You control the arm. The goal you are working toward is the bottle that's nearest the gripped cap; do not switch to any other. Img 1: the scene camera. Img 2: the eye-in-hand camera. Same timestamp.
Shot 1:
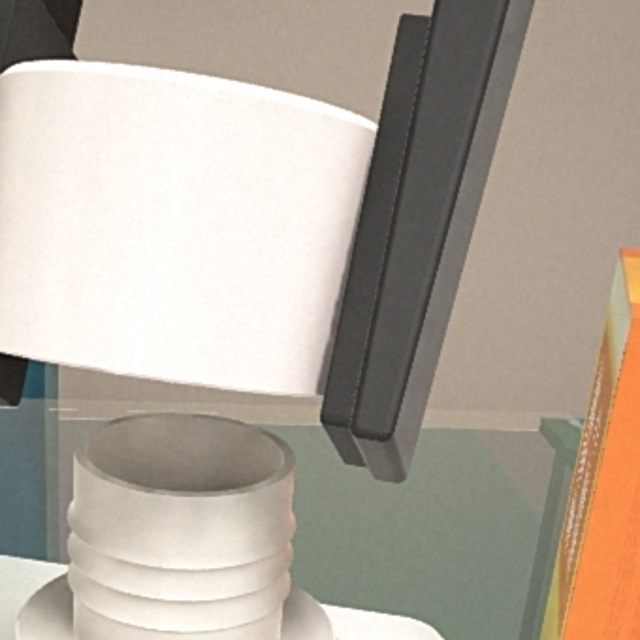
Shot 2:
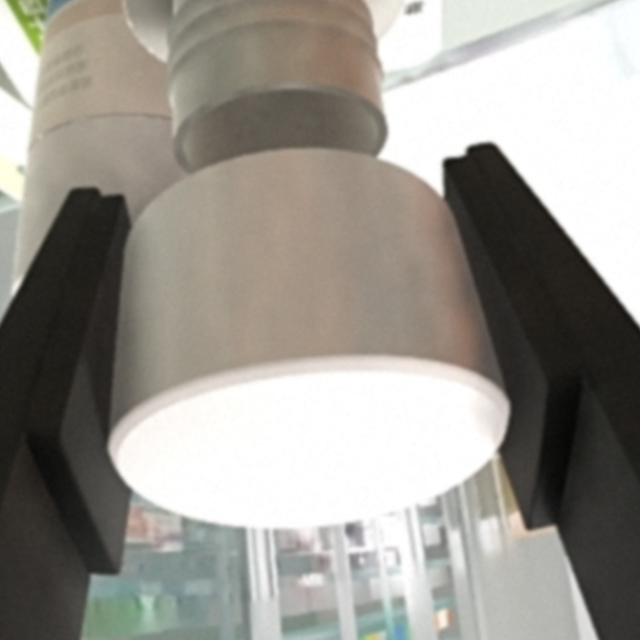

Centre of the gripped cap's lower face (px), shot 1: x=165, y=368
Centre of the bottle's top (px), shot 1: x=185, y=451
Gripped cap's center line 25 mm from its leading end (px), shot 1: x=196, y=123
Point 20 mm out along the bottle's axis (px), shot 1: x=193, y=281
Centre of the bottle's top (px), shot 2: x=281, y=145
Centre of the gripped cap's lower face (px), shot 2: x=292, y=266
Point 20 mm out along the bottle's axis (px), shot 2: x=296, y=301
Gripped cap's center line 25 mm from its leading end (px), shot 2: x=311, y=452
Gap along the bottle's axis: 12.5 mm
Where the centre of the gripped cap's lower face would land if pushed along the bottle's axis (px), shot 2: x=284, y=178
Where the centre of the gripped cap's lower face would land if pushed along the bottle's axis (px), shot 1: x=161, y=475
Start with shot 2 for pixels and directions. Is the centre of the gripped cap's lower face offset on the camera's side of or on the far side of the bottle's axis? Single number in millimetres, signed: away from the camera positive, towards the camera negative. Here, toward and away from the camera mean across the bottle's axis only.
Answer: 8.1
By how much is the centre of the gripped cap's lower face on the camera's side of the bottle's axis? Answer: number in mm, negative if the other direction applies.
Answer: -8.1
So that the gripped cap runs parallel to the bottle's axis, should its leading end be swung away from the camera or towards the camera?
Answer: Towards
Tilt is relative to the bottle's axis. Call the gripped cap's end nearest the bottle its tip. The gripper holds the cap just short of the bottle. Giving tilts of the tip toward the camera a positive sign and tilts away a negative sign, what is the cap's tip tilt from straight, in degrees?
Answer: -16°
